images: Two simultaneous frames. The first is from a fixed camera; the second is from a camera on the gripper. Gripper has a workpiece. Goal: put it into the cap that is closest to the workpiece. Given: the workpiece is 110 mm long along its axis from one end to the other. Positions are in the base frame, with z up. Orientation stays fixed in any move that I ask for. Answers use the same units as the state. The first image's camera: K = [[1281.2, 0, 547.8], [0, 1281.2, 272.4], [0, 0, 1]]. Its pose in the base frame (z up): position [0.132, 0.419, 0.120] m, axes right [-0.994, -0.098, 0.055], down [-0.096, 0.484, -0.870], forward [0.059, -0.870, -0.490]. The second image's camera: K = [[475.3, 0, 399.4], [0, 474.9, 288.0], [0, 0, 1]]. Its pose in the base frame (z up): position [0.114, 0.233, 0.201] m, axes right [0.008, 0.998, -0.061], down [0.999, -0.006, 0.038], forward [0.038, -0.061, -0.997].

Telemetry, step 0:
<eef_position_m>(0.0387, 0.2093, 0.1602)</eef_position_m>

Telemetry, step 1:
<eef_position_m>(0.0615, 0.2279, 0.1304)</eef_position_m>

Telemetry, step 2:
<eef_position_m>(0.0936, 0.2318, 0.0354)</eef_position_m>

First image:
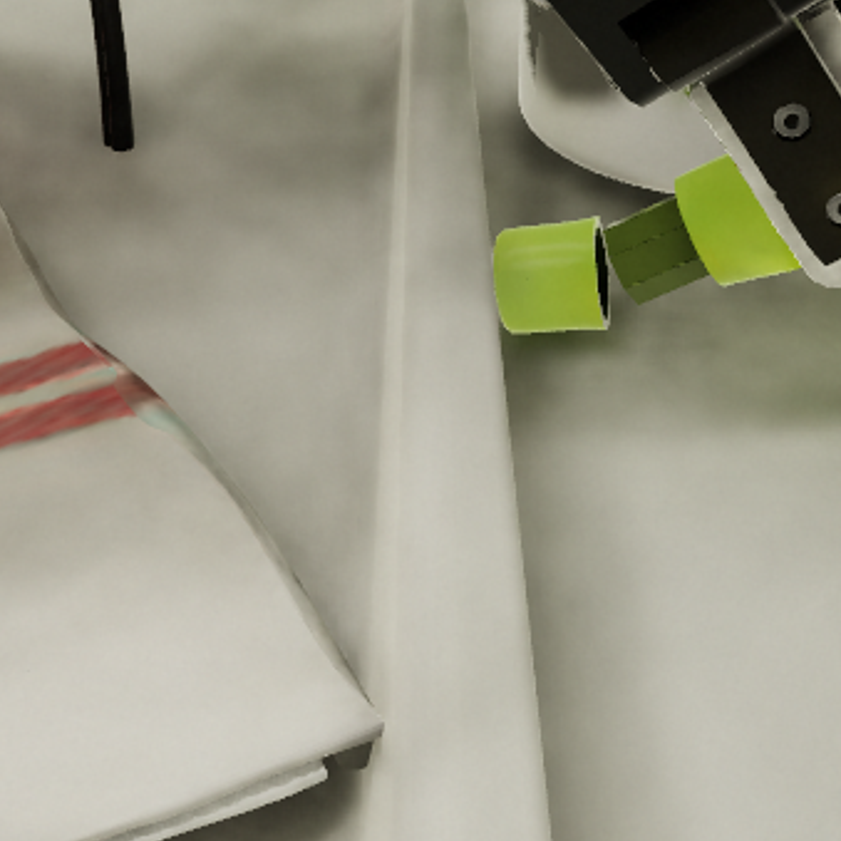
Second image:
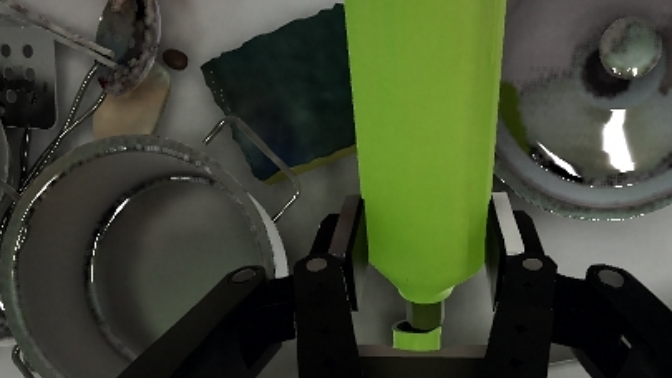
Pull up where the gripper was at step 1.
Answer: (0.0615, 0.2279, 0.1304)
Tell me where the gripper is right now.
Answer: (0.0936, 0.2318, 0.0354)
